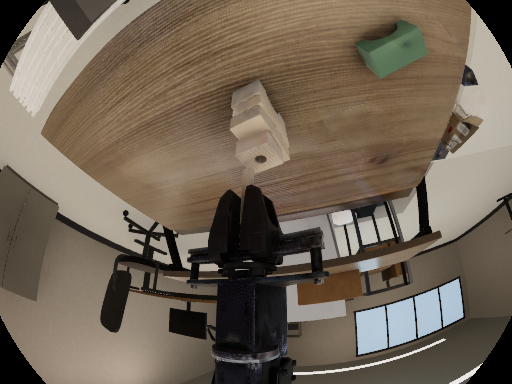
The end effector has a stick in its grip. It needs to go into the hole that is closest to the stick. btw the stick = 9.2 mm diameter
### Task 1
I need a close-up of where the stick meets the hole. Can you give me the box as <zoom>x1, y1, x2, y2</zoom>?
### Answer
<zoom>200, 110, 300, 210</zoom>
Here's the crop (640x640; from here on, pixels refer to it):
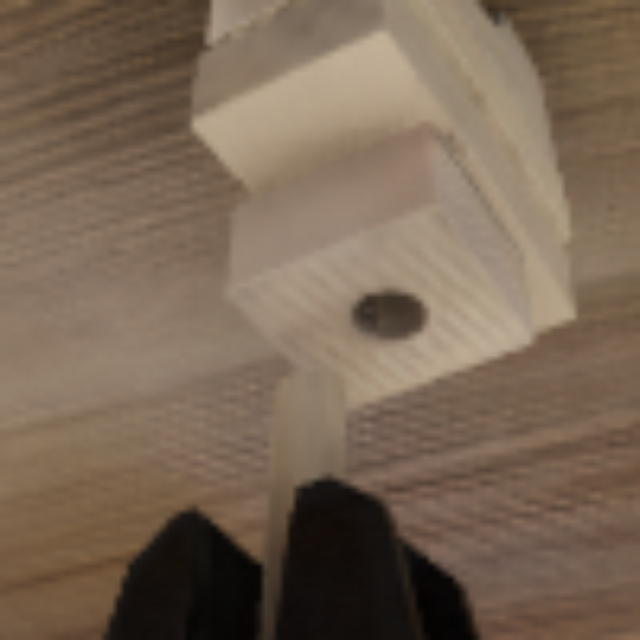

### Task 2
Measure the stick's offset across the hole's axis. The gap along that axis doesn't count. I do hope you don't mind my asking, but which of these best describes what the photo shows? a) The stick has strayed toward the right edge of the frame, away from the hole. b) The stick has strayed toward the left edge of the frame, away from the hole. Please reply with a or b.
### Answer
b

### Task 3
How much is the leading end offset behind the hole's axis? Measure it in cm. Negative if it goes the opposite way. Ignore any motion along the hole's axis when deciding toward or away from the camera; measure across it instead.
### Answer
0.69

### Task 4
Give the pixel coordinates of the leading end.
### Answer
(309,392)

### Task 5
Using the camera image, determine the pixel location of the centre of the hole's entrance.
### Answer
(389,318)

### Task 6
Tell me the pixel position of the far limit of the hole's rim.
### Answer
(388,343)

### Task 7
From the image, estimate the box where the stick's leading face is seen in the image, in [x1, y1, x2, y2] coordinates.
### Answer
[274, 369, 345, 414]

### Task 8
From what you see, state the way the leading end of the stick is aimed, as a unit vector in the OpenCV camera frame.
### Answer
[0.01, -0.84, 0.55]

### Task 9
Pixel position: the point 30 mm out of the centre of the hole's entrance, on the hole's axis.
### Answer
(397,515)

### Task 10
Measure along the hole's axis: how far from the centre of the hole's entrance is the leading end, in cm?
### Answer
0.63 cm

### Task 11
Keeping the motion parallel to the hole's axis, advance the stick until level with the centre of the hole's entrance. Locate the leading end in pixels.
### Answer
(310,355)

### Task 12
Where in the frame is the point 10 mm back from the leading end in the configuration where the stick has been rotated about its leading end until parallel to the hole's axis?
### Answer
(309,454)
